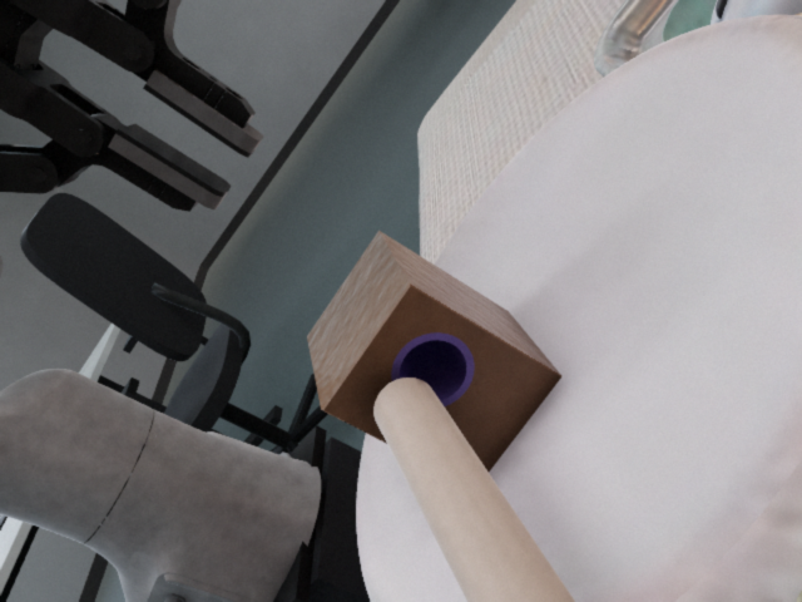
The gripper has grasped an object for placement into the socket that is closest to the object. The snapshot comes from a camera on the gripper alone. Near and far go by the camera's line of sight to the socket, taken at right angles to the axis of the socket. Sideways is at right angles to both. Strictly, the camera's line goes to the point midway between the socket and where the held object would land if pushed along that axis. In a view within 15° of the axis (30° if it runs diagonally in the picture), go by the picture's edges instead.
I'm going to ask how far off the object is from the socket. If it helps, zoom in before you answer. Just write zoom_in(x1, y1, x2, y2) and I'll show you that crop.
zoom_in(280, 290, 510, 520)
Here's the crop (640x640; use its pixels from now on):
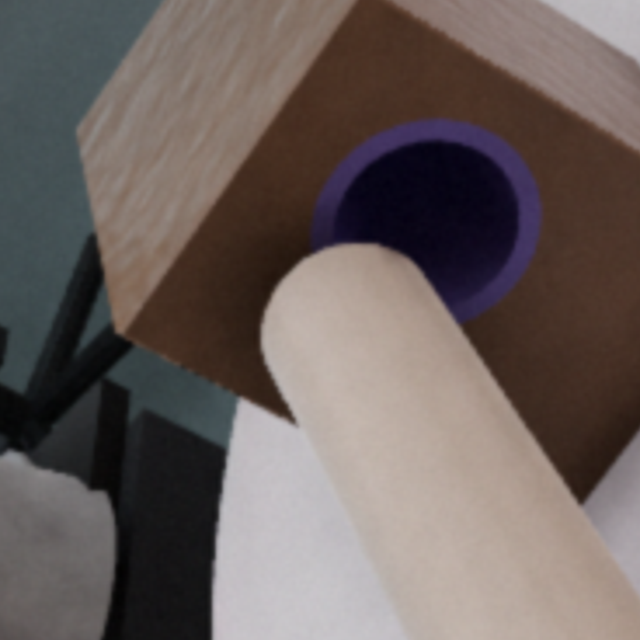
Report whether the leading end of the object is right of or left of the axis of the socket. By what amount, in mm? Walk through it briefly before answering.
Leading end at [341, 312], socket at [427, 227]
Gap along the axis ≈ 3.0 mm
Pushed straight in, it lands at [335, 296]
Its miss has a component of 111.9 px left
Scale that way ≈ 11.19 px/mm
Offset = 111.9 / 11.19 = 10.0 mm
Final answer: 10.0 mm left
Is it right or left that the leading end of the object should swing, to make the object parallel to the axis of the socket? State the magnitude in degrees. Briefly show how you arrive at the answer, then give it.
Leading end at [341, 312]
30 mm back along its center line: [453, 504]
If it were straight, that would be at [414, 498]
The difference has a component of 33.0 px right
At about 13.1 px/mm, that's 33.0 / 13.1 = 2.5 mm
Its back end leans asin(2.5 / 30) = 5° that way, so its leading end points left
Final answer: 5 deg right
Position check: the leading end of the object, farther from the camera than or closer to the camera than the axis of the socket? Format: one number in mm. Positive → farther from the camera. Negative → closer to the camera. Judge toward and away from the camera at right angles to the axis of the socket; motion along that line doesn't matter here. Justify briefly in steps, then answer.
Leading end at [341, 312], socket at [427, 227]
Gap along the axis ≈ 3.0 mm
Pushed straight in, it lands at [335, 296]
Its miss has a component of 25.2 px farther from the camera
Scale that way ≈ 9.8 px/mm
Offset = 25.2 / 9.8 = 2.6 mm
Final answer: 2.6
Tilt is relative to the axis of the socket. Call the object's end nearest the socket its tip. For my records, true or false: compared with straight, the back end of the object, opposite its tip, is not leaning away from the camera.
False
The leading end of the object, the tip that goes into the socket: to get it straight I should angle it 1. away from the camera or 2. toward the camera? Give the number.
1
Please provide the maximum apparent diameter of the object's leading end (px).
172
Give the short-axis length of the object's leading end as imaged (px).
142
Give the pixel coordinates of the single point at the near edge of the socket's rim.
[392, 149]
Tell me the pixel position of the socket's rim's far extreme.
[459, 303]
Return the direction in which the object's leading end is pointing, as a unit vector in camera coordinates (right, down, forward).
[-0.29, -0.38, 0.88]
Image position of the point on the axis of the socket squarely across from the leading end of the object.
[434, 242]
